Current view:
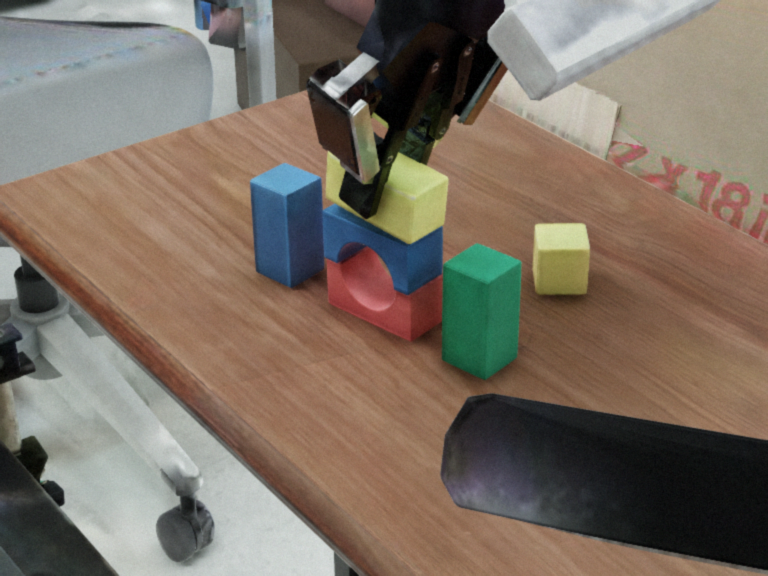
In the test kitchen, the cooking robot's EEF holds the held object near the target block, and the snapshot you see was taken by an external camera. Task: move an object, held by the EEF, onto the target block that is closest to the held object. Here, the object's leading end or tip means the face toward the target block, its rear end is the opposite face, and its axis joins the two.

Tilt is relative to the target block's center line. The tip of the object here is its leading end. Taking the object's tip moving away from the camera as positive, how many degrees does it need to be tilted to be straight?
-4°
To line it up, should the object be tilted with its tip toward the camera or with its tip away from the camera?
Tilt it 4° with its tip toward the camera.
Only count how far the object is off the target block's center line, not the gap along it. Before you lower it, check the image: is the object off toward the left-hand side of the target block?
No
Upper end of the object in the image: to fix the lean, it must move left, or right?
left
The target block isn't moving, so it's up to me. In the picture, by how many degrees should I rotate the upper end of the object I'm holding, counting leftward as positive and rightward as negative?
4°
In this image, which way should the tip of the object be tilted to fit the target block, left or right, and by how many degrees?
Right, 4 degrees
